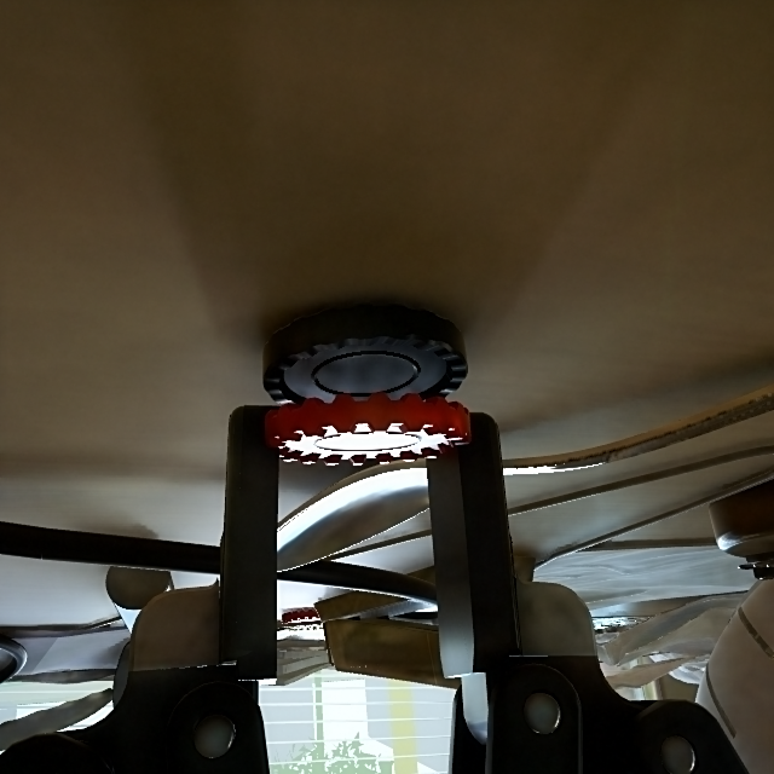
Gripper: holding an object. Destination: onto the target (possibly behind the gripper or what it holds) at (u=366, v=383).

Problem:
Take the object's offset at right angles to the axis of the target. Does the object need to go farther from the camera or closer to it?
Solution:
Closer to the camera, by 2 mm.

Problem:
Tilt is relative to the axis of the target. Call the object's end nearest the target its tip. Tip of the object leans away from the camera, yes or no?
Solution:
No

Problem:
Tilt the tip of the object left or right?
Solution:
Left

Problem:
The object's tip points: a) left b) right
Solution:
b
